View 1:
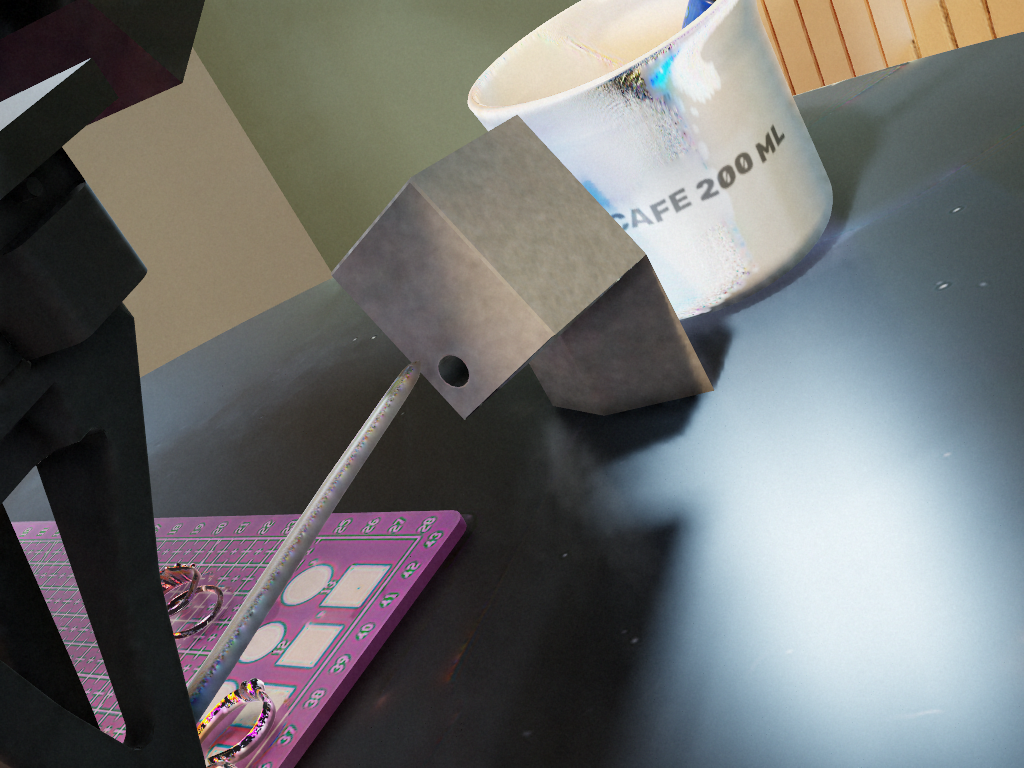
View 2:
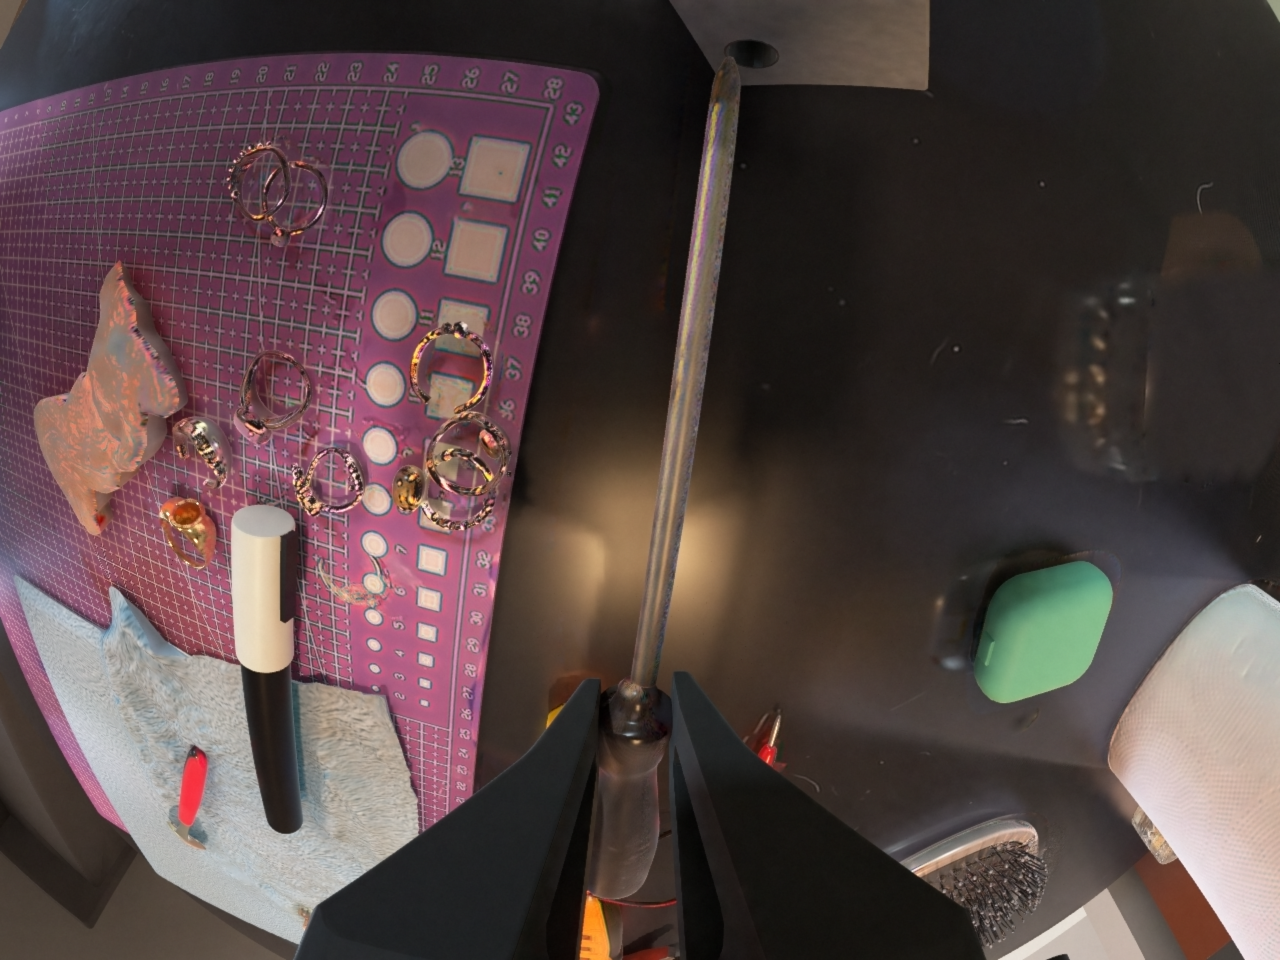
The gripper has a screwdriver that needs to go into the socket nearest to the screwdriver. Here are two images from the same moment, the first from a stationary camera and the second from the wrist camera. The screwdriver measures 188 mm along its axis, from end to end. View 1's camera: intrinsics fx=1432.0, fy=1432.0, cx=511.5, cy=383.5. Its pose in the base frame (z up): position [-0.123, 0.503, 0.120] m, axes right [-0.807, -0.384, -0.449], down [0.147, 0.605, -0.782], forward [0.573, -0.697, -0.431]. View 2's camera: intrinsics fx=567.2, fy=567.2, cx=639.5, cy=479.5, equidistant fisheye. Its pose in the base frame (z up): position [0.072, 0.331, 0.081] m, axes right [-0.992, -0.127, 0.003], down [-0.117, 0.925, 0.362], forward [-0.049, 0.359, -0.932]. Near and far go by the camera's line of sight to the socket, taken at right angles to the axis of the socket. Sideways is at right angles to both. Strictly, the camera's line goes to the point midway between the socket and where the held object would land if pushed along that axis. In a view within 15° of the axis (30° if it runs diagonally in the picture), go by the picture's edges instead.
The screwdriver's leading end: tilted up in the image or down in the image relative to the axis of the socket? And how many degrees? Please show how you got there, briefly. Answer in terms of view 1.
Leading end at (419, 361)
50 mm back along its center line: (304, 526)
If it were straight, that would be at (275, 474)
The difference has a component of 58.4 px down in the image
At about 5.45 px/mm, that's 58.4 / 5.45 = 10.7 mm
Its back end leans asin(10.7 / 50) = 12° that way, so its leading end points up in the image
=> up, 12°
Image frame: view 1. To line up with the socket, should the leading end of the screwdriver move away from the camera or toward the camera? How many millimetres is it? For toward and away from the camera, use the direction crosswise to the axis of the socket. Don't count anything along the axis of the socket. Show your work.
View 1: leading end at (419, 361), socket at (453, 371)
View 2: leading end at (730, 56), socket at (751, 54)
Let g be the gap along the axis, d the offset away from view 1's camera, and s the offset downward in view 1
s ≈ -6.1 mm
In view 1 it looks 4.3 mm out along the axis: 0.65 g + 0.76 d + 0.01 s = 4.3
In view 2 it looks -2.8 mm across the axis (right is positive): -0.98 d + 0.21 s = -2.8
Solving: g = 4.9 mm, d = 1.5 mm
=> toward, 1.5 mm
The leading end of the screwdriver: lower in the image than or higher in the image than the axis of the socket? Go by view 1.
higher
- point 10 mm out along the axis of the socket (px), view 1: (429, 391)
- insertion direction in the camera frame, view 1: [0.47, -0.42, 0.77]
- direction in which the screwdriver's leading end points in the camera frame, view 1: [0.38, -0.62, 0.69]
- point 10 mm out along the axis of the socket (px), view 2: (746, 107)
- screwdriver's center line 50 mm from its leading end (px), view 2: (679, 400)
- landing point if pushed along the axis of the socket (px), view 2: (732, 31)
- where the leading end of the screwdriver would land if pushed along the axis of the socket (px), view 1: (431, 352)
